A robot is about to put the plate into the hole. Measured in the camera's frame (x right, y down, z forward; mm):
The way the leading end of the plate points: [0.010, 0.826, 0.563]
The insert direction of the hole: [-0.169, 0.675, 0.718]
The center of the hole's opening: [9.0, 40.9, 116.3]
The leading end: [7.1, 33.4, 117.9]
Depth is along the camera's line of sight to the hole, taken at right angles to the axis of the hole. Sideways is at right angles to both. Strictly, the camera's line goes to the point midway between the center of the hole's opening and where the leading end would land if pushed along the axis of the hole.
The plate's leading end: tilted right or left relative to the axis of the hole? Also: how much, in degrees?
Right, 15 degrees

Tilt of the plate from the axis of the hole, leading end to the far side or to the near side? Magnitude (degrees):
Near side, 7 degrees

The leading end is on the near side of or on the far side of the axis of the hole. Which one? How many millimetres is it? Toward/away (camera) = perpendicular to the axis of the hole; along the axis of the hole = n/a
Far side, 4.7 mm

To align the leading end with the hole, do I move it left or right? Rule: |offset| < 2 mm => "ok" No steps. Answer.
Right
